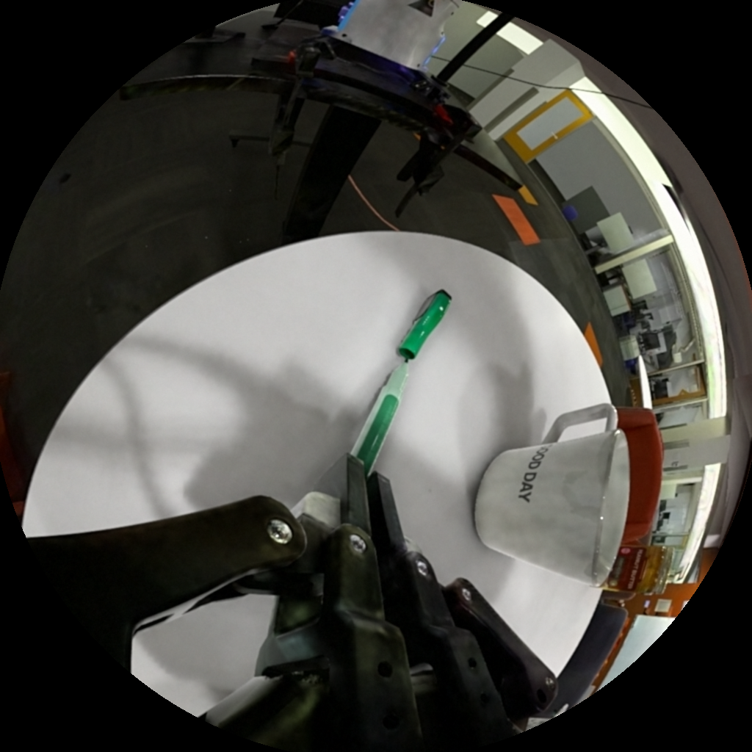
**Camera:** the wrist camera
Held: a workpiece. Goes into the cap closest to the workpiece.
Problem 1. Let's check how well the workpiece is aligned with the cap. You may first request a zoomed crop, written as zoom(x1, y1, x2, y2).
zoom(350, 320, 450, 420)
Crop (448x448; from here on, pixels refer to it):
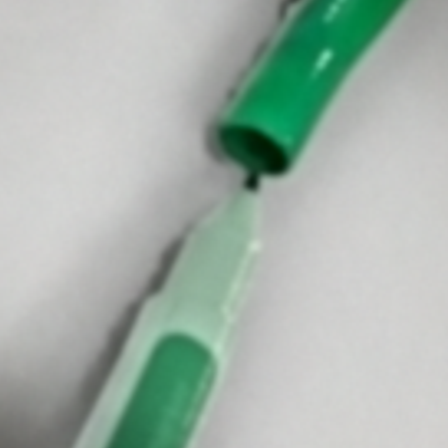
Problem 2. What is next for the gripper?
Tilt the workpiece's back end 5 deg left and 14 deg away from the camera, pivoting on its leading end. Shift the workpiece 1.7 mm left and 1.9 mm toward the camera. Then push it straight in.
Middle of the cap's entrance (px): (254, 150)
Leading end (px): (258, 169)
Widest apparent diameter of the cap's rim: 75 px
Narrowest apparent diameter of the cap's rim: 39 px
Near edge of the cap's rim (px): (264, 132)
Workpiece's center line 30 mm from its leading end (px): (174, 359)
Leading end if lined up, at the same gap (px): (250, 155)
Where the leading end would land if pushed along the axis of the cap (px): (262, 164)
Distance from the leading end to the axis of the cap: 2.5 mm
